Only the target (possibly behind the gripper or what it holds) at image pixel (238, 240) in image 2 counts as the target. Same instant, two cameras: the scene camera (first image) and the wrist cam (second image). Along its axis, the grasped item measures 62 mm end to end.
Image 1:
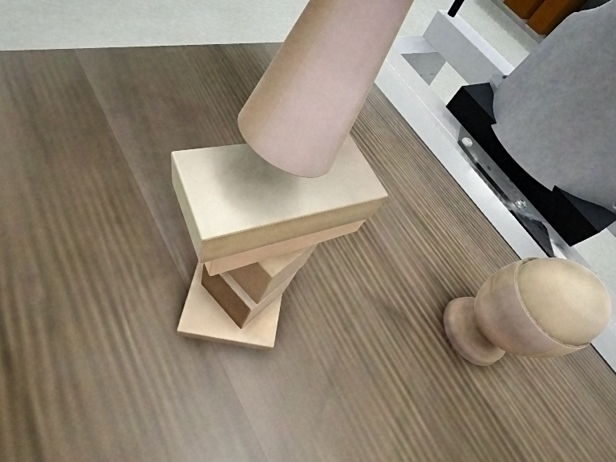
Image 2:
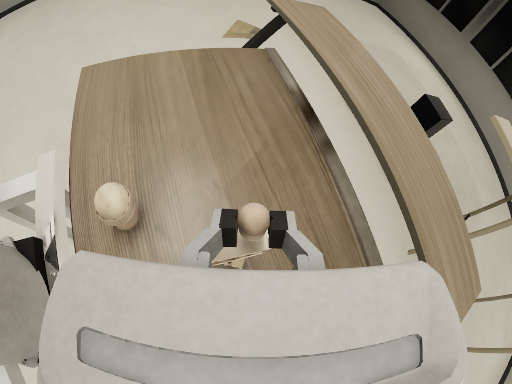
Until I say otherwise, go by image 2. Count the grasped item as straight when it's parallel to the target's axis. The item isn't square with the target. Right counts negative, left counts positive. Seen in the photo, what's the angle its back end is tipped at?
9°

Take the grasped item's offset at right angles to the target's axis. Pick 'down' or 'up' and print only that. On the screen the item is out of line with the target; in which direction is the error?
up

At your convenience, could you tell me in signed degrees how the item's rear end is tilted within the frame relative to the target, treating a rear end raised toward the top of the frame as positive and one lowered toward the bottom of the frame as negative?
-9°

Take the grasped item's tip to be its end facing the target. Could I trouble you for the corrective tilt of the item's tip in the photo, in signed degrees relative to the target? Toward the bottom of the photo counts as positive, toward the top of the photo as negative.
+9°

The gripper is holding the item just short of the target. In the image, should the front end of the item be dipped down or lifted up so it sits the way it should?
down

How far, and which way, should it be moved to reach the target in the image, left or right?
7.9 mm left
